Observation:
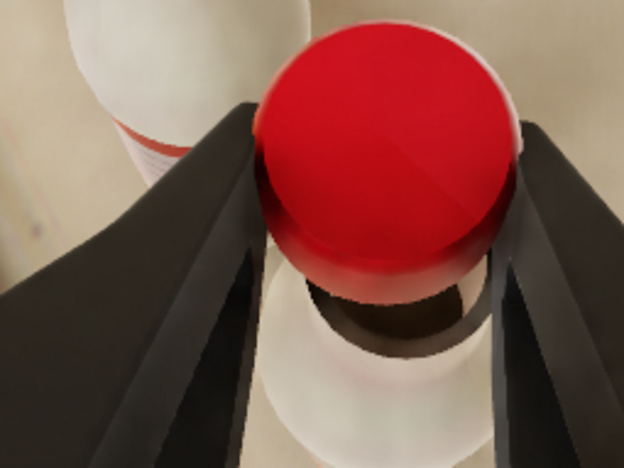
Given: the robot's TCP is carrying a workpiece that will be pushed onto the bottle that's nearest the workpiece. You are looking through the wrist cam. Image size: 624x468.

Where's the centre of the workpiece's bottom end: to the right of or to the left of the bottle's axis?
Left
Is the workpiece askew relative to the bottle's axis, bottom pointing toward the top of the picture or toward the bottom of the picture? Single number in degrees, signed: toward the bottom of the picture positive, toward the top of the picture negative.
-1
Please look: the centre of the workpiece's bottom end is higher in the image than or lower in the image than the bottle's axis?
Higher
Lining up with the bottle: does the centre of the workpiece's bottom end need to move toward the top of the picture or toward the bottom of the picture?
Down
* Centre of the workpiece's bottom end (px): (383, 182)
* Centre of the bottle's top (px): (405, 259)
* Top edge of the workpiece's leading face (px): (386, 65)
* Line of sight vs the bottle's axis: 13 degrees
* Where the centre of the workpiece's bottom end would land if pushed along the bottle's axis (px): (382, 200)
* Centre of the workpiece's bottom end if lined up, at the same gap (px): (407, 244)
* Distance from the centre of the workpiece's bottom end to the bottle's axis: 6.8 mm
